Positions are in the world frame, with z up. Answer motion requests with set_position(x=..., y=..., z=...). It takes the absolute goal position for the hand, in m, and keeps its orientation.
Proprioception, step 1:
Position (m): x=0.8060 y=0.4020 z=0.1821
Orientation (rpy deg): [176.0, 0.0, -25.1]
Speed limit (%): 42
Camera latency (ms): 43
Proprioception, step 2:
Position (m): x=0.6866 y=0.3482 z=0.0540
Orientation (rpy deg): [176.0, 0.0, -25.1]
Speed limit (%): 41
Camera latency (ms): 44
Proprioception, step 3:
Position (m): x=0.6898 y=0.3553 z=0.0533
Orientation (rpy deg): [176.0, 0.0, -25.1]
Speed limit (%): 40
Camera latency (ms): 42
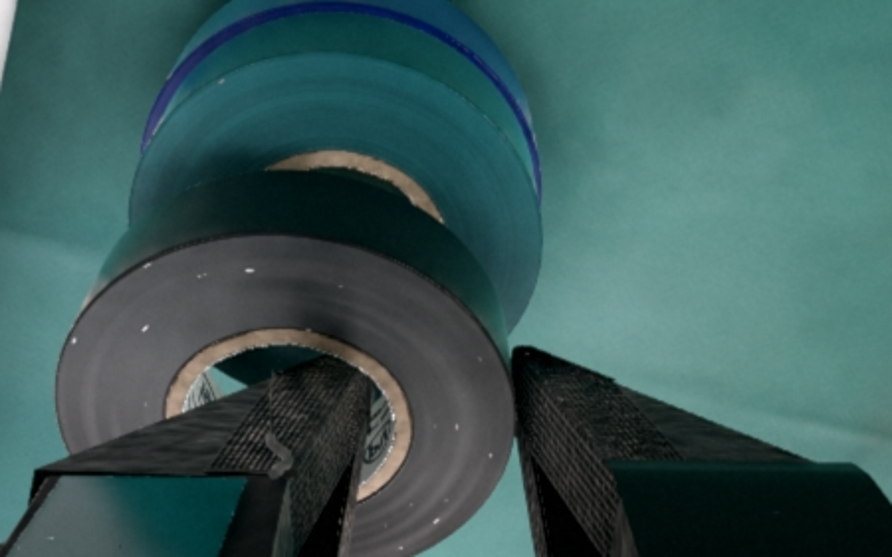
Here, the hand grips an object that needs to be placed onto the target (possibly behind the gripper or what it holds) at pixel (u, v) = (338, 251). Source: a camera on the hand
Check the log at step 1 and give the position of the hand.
x=0.8060 y=0.4020 z=0.1821
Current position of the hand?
x=0.6898 y=0.3553 z=0.0533
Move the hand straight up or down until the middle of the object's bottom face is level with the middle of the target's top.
set_position(x=0.6898, y=0.3553, z=0.0421)
